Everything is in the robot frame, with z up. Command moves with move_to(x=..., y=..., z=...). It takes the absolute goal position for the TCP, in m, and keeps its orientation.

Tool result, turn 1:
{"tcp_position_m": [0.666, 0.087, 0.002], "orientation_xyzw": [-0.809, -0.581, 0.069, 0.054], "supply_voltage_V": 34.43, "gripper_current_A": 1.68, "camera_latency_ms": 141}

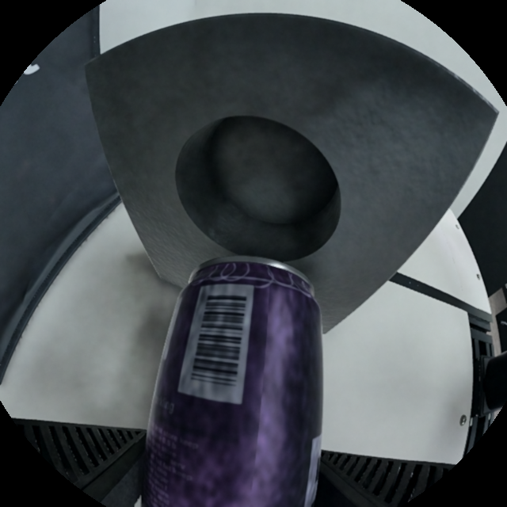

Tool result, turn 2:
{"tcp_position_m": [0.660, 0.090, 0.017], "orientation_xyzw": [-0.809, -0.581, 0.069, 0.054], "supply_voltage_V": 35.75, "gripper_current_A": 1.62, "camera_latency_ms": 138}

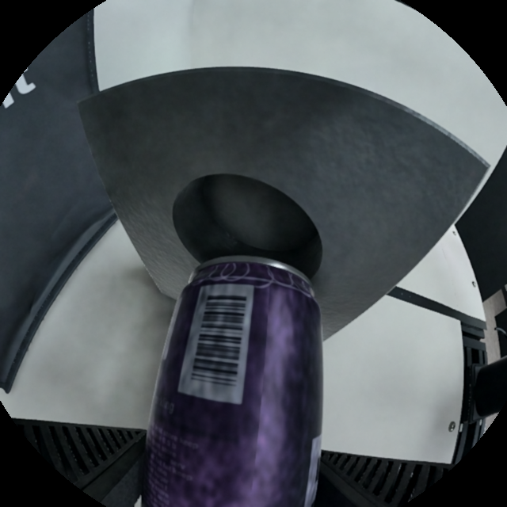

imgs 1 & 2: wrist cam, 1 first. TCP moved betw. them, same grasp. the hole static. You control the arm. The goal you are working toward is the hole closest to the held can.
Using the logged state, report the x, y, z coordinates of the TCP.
[0.660, 0.090, 0.017]
